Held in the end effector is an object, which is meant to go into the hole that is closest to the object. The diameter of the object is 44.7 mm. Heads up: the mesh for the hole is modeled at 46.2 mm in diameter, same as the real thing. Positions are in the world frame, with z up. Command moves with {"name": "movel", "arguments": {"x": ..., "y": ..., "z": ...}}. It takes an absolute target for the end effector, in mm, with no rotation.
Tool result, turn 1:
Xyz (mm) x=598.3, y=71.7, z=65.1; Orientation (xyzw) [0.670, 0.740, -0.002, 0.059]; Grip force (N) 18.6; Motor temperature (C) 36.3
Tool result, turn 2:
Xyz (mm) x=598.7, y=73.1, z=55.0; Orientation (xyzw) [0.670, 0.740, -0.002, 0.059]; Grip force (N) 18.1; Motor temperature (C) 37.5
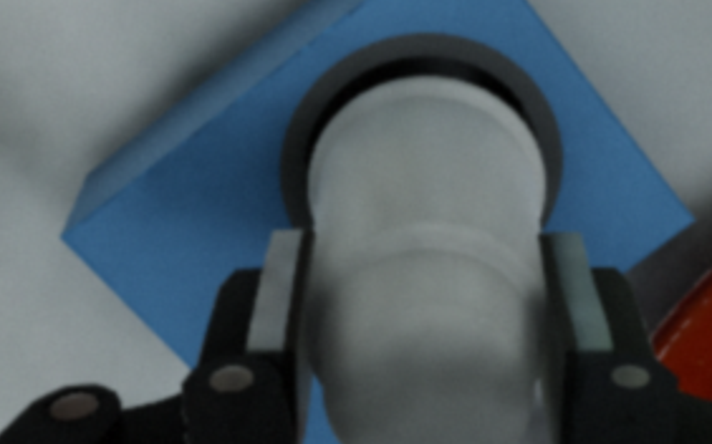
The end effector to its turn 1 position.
{"name": "movel", "arguments": {"x": 598.3, "y": 71.7, "z": 65.1}}
